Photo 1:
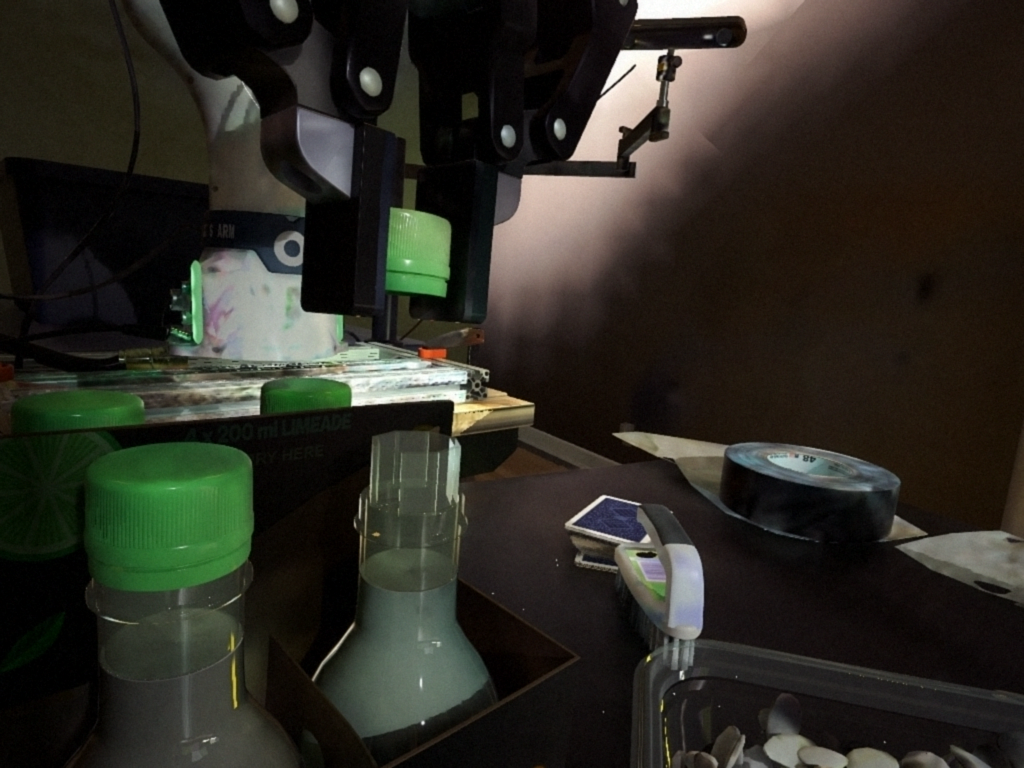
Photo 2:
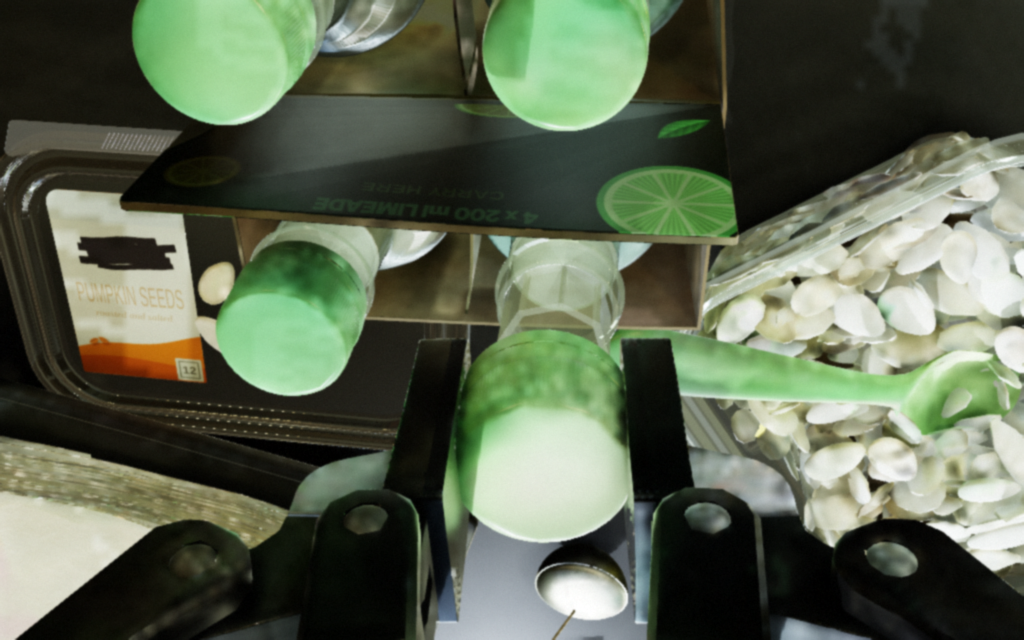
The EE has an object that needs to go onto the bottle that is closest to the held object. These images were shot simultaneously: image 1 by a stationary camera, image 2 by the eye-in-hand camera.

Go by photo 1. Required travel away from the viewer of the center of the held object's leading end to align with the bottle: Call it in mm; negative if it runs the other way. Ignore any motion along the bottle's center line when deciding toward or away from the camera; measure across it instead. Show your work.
Photo 1: leading end at [392, 293], bottle at [416, 441]
Photo 2: leading end at [544, 400], bottle at [553, 349]
Let g be the gap along the axis, d the offset away from photo 1's camera, and s the offset to the right in photo 1
s ≈ -7.1 mm
In photo 1 it looks 34.4 mm out along the axis: 0.96 g + 0.27 d + 0.01 s = 34.4
In photo 2 it looks 7.7 mm out along the axis: 0.57 g - 0.71 d + 0.41 s = 7.7
Solving: g = 32.7 mm, d = 11.3 mm
=> -11.3

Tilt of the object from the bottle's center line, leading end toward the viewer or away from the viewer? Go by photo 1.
toward
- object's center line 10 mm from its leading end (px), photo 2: [543, 441]
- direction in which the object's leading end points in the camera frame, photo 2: [0.04, -0.50, 0.86]
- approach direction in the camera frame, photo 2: [0.10, -0.55, 0.83]
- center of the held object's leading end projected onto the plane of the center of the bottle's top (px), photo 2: [558, 287]
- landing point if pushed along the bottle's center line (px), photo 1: [386, 427]

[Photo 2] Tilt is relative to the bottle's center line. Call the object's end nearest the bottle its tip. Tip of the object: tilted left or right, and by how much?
Left by 3°

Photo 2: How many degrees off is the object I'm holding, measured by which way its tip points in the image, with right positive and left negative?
-3°
